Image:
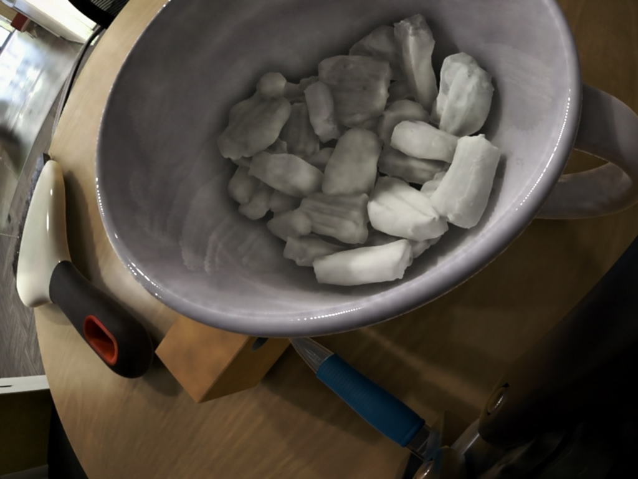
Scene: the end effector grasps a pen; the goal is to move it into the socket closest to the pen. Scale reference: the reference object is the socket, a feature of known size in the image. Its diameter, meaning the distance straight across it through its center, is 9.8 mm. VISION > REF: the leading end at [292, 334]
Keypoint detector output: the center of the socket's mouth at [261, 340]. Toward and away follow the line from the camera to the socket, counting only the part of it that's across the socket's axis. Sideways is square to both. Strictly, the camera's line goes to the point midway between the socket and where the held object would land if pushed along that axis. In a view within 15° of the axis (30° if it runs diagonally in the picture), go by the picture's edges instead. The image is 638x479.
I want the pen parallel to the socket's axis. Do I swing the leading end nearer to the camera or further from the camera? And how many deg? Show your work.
If it were straight, the pen would be seen about 76° from end-on
It's seen about 63° from end-on
Its back end leans 76 - 63 = 13° nearer to the camera, so its leading end points further from the camera
So: 13 degrees nearer
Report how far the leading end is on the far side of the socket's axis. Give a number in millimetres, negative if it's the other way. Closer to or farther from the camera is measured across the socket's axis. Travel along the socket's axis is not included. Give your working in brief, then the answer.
Leading end at [292, 334], socket at [261, 340]
Gap along the axis ≈ 5.5 mm
Pushed straight in, it lands at [280, 325]
Its miss has a component of 3.9 px further from the camera
Scale that way ≈ 0.85 px/mm
Offset = 3.9 / 0.85 = 4.6 mm
So: 4.6
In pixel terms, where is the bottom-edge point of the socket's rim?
[252, 350]
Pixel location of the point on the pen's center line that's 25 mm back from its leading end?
[344, 380]
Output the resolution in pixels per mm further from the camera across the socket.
0.9
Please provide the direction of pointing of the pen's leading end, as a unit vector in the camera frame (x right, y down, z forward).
[-0.70, -0.45, 0.55]
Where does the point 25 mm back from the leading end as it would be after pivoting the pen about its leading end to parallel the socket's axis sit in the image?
[347, 380]
